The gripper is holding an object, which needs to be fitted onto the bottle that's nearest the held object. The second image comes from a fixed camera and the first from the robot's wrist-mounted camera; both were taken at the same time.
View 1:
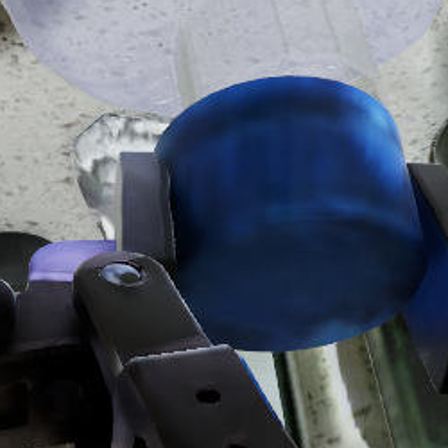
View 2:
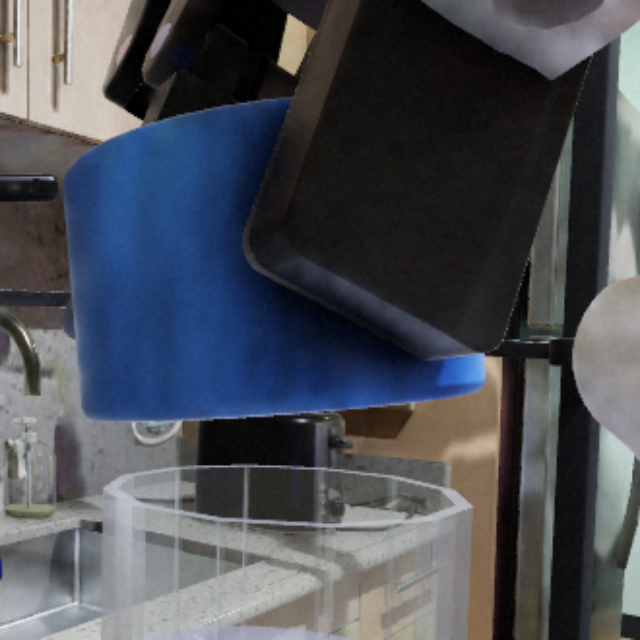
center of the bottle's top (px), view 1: [291, 128]
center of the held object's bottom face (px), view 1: [275, 154]
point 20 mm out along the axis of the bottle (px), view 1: [314, 218]
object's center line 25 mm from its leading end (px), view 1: [292, 285]
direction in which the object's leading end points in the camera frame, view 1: [-0.01, -0.73, 0.69]
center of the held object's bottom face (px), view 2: [276, 406]
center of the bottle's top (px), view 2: [279, 489]
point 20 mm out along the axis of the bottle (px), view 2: [284, 292]
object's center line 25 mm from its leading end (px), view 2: [258, 174]
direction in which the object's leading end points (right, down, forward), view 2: [0.09, 1.00, 0.04]
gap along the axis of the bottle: 8 mm
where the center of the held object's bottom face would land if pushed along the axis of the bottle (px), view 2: [274, 481]
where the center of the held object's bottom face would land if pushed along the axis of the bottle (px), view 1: [266, 119]
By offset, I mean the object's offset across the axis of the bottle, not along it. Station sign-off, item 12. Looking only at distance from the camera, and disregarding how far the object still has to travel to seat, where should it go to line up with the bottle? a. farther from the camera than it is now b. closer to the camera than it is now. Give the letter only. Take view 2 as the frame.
b
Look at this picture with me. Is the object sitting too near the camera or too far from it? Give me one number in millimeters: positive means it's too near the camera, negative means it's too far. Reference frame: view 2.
-5 mm
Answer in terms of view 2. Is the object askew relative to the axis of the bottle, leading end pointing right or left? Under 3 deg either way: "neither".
right
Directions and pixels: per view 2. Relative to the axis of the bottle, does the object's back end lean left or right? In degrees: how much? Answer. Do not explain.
left, 5.8 deg
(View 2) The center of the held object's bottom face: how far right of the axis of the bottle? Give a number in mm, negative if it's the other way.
0
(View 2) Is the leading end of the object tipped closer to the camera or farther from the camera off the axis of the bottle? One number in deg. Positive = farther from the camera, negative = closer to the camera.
-0.5
